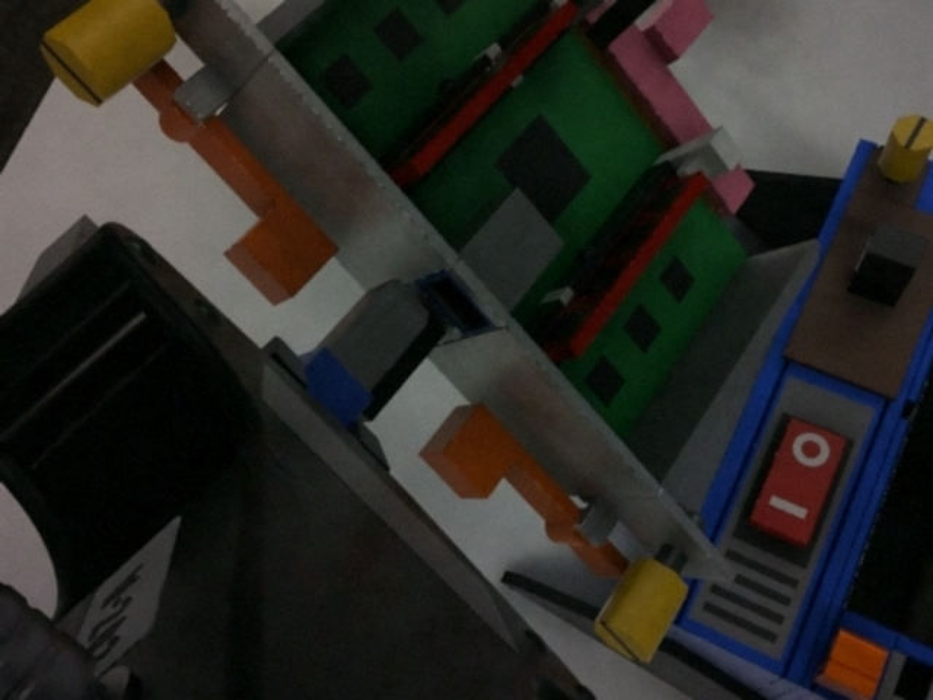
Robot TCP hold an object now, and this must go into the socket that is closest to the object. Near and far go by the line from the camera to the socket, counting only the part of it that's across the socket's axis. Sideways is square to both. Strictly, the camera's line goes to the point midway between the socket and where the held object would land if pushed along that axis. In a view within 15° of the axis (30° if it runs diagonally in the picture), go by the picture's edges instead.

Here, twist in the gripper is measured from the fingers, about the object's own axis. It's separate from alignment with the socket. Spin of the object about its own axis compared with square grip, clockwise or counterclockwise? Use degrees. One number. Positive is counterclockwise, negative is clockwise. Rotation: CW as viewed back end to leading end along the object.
-1

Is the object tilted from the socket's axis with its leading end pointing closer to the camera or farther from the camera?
farther

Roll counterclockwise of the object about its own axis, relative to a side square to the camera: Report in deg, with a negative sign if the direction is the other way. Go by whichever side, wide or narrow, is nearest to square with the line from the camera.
-14

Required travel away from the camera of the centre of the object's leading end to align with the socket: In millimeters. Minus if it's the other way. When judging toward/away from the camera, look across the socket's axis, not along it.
+4.0

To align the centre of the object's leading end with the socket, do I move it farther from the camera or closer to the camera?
farther
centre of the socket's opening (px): (455, 305)
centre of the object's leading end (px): (405, 298)
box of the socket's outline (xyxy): [423, 278, 487, 330]
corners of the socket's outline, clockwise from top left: (423, 287), (446, 278), (487, 323), (462, 330)
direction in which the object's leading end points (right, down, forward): [0.55, -0.68, 0.48]
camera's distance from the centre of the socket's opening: 20.4 cm
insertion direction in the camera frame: [0.57, -0.69, 0.45]
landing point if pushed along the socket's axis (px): (429, 270)
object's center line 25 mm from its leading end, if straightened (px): (328, 383)
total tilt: 2 degrees
